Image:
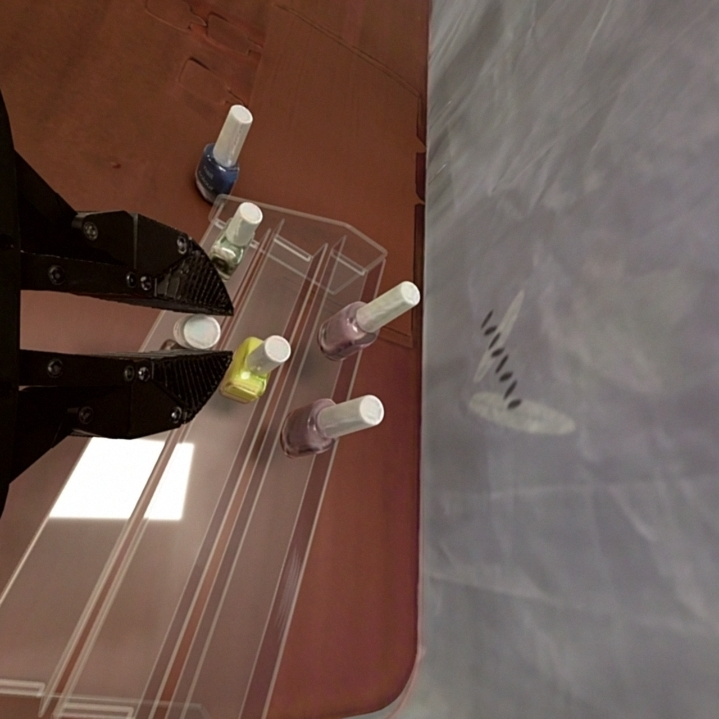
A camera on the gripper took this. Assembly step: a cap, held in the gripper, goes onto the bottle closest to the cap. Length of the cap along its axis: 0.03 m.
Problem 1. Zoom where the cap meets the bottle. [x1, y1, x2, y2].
[130, 260, 250, 380]
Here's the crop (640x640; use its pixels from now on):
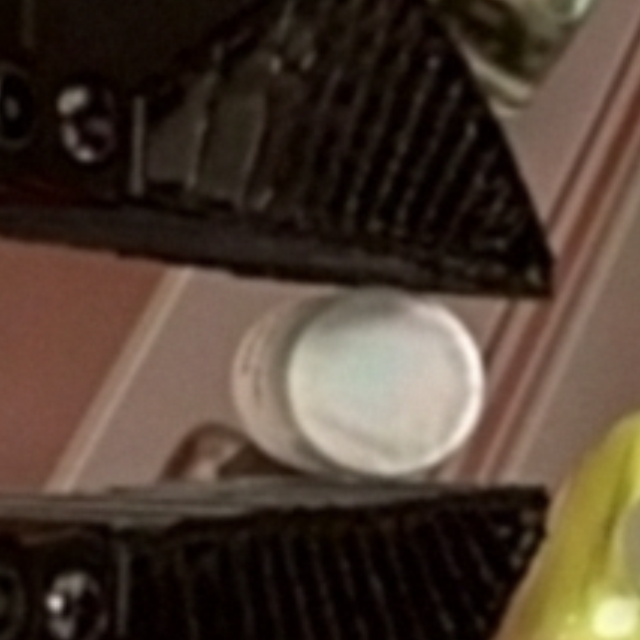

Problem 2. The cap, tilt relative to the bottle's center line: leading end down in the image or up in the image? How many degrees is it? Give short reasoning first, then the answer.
Leading end at [327, 384]
30 mm back along its center line: [385, 384]
If it were straight, that would be at [405, 263]
The difference has a component of 113.8 px down in the image
At about 11.34 px/mm, that's 113.8 / 11.34 = 10.0 mm
Its top leans asin(10.0 / 30) = 19° that way, so its leading end points up in the image
Answer: Up, 19°

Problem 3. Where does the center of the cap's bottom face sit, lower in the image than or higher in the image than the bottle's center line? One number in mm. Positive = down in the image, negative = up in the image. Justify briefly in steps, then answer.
Leading end at [327, 384], bottle at [277, 494]
Gap along the axis ≈ 23.6 mm
Pushed straight on, it lands at [277, 461]
Its miss has a component of 31.9 px up in the image
Scale that way ≈ 9.35 px/mm
Offset = 31.9 / 9.35 = 3.4 mm
Answer: -3.4

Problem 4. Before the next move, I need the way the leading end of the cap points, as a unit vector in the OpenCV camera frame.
[-0.52, -0.06, 0.85]

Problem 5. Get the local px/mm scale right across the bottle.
10.7

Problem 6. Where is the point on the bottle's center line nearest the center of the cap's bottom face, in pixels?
[328, 420]
